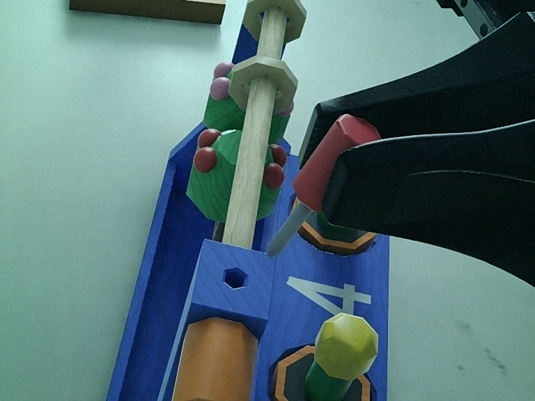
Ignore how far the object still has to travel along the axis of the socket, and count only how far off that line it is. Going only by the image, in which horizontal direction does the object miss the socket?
Rightward
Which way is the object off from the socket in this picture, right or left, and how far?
Right, 6.9 mm
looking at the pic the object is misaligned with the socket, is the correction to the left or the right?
to the left
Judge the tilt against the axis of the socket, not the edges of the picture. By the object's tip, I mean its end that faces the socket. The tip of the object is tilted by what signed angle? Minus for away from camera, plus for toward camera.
+9°
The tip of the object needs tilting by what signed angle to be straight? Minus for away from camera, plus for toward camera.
-9°
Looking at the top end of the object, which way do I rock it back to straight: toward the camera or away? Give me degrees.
Toward the camera, 9°
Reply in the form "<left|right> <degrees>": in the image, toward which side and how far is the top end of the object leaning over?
right 13
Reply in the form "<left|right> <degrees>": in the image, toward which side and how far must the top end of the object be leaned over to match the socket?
left 13
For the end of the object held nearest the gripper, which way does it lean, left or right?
right
